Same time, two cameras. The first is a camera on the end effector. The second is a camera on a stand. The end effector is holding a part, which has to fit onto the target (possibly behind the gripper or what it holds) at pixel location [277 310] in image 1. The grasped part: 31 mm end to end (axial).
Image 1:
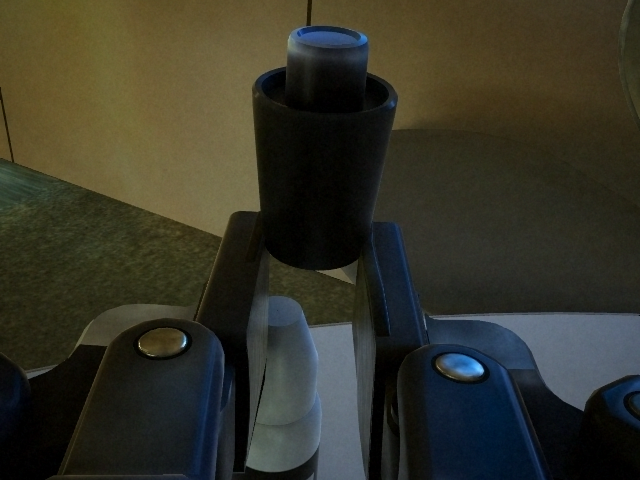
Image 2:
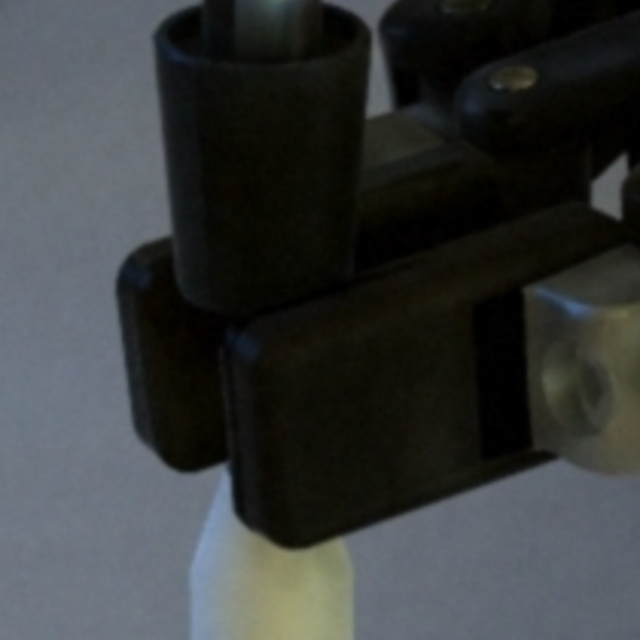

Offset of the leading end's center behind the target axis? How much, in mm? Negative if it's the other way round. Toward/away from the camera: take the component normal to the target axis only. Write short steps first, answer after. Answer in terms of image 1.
Image 1: leading end at (314, 242), target at (277, 310)
Image 2: leading end at (264, 285), target at (271, 467)
Let g be the gap along the axis, d the offset away from image 1's camera, and s the offset to the right in image 1
s ≈ 5.2 mm
In image 1 it looks 10.3 mm out along the axis: 0.79 g + 0.61 d - 0.02 s = 10.3
In image 2 it looks 16.0 mm out along the axis: 0.92 g - 0.2 d + 0.34 s = 16.0
Solving: g = 15.0 mm, d = -2.3 mm
Answer: -2.3
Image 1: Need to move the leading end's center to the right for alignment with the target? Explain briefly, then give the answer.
Leading end at (314, 242), target at (277, 310)
Gap along the axis ≈ 15.0 mm
Pushed straight on, it lands at (309, 321)
Its miss has a component of 32.2 px to the right
Scale that way ≈ 6.24 px/mm
Offset = 32.2 / 6.24 = 5.2 mm
Answer: no
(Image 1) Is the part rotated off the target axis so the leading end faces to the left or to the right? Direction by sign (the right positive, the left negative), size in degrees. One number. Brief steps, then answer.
Leading end at (314, 242)
30 mm back along its center line: (328, 39)
If it were straight, that would be at (328, 39)
The difference has a component of 0.6 px to the right
At about 7.99 px/mm, that's 0.6 / 7.99 = 0.1 mm
Its top leans asin(0.1 / 30) = 0° that way
Answer: 0
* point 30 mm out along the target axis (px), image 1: (283, 139)
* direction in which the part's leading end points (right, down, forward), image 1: [-0.06, 0.84, 0.53]
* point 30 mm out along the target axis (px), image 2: (269, 149)
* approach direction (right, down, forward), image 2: [0.03, 0.91, 0.40]
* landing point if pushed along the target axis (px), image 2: (265, 442)
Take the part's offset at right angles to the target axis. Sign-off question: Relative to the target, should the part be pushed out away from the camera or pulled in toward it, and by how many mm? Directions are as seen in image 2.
In toward the camera, 5.7 mm
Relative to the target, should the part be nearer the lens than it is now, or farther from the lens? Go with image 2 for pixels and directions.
Nearer
